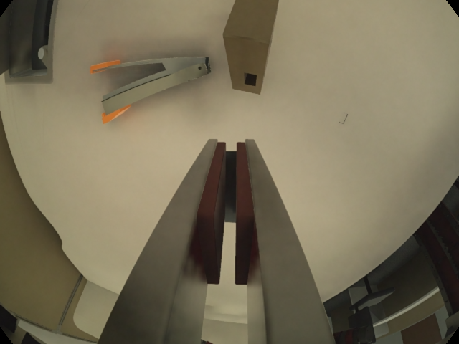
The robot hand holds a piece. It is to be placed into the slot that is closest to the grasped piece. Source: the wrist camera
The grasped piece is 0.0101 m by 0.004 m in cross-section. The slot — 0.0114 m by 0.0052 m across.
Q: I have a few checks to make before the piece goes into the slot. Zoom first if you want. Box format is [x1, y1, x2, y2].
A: [150, 30, 370, 250]
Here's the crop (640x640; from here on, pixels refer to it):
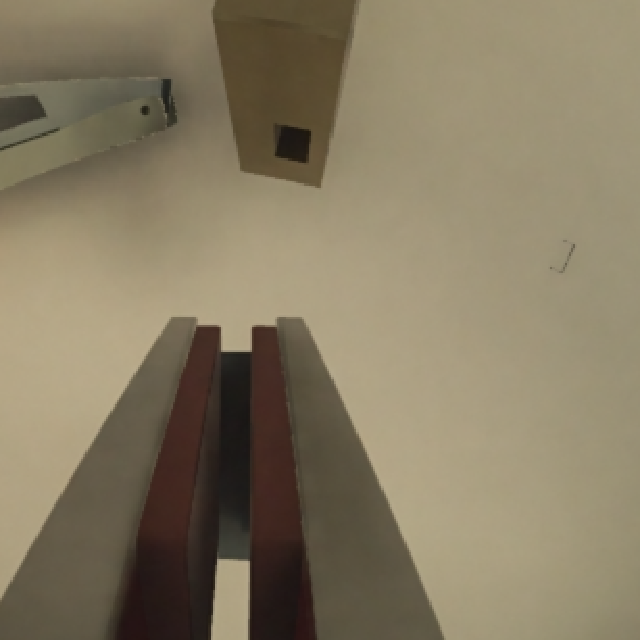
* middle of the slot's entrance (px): (291, 144)
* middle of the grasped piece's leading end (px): (241, 353)
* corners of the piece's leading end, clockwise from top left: (218, 351), (251, 351), (260, 355), (232, 355)
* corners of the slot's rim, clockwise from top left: (273, 123), (310, 130), (307, 163), (274, 156)
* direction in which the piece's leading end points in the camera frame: [0.01, -1.00, -0.06]
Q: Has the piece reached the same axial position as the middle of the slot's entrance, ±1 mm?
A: no
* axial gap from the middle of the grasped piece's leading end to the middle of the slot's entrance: 32.7 mm
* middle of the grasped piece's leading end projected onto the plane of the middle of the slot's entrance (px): (295, 130)
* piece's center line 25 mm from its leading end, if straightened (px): (196, 537)
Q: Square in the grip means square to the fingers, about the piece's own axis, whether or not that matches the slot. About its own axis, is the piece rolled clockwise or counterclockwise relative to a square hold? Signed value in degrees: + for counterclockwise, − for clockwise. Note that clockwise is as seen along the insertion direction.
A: 7
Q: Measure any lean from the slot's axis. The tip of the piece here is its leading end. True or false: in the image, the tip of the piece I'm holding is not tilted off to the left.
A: False
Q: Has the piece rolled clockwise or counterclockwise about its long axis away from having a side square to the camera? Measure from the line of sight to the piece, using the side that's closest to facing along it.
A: counterclockwise
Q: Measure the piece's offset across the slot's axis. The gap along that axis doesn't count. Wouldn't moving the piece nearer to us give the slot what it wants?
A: No
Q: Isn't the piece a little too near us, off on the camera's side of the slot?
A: Yes
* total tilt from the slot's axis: 13°
